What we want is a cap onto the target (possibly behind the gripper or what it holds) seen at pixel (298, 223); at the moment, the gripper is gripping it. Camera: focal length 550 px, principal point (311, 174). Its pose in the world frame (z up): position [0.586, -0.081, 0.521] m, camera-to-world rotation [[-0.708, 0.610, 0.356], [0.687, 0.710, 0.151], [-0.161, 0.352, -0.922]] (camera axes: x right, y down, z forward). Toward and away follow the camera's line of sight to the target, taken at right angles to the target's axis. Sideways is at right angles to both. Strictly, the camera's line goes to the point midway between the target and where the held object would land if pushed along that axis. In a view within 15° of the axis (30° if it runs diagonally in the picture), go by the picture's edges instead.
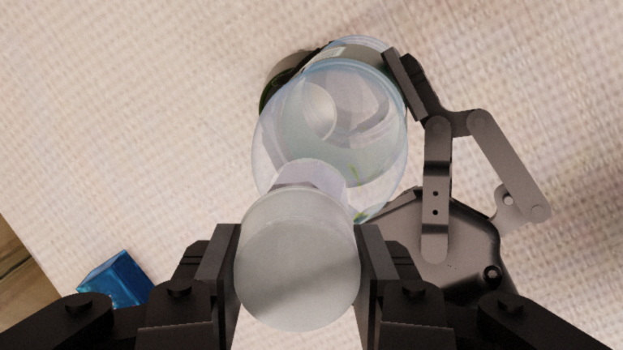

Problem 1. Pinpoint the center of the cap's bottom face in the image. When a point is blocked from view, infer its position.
(297, 242)

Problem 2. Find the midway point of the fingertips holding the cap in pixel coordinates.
(297, 264)

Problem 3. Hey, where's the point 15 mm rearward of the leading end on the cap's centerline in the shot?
(297, 266)

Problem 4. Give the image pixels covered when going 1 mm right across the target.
3.4

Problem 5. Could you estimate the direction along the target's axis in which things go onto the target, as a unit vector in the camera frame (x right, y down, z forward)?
[0.16, -0.35, 0.92]

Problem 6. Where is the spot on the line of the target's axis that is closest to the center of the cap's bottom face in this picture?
(295, 230)

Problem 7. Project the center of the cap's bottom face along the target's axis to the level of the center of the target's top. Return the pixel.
(300, 234)

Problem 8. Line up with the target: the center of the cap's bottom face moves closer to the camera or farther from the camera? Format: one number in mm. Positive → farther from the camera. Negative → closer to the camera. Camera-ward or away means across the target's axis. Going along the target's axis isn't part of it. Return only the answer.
-3.1

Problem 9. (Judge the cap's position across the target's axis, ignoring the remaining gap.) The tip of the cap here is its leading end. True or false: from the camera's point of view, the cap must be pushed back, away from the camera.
False

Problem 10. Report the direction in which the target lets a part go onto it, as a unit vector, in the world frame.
[0.00, 0.00, -1.00]

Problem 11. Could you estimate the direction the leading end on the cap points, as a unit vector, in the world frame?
[0.17, -0.08, -0.98]

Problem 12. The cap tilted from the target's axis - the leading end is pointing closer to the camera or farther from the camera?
Farther

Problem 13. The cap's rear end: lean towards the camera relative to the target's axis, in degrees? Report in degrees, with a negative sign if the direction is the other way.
7

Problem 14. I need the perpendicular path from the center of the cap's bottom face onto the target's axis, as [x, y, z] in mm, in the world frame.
[-2.0, -3.0, 0.0]

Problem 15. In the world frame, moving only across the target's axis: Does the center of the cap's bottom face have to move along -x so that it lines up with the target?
Yes

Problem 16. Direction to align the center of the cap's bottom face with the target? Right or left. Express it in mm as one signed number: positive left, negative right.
1.8

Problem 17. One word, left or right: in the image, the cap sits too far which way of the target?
right

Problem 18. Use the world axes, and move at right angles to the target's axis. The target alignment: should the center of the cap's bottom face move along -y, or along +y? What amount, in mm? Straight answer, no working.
3.0 mm -y

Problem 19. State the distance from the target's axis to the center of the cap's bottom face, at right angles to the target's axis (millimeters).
3.6
